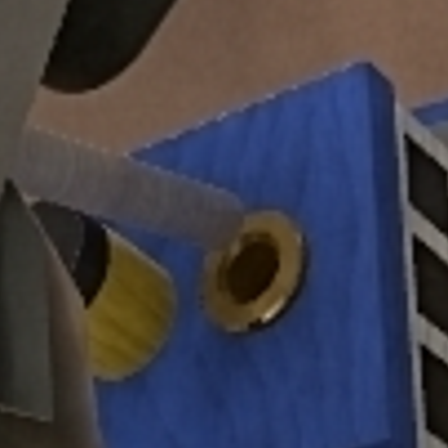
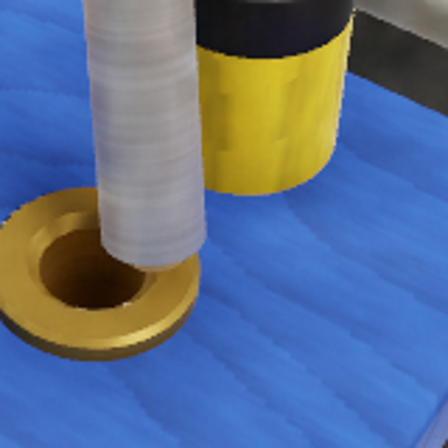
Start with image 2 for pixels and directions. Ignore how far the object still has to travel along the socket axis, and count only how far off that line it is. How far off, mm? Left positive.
-4.8 mm
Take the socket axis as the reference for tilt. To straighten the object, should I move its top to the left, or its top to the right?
Top to the right
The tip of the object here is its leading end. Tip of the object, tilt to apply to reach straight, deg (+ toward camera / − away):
-13°
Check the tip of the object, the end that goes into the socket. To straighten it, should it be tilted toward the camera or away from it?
Away from it
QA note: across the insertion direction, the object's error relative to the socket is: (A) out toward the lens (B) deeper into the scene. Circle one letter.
A
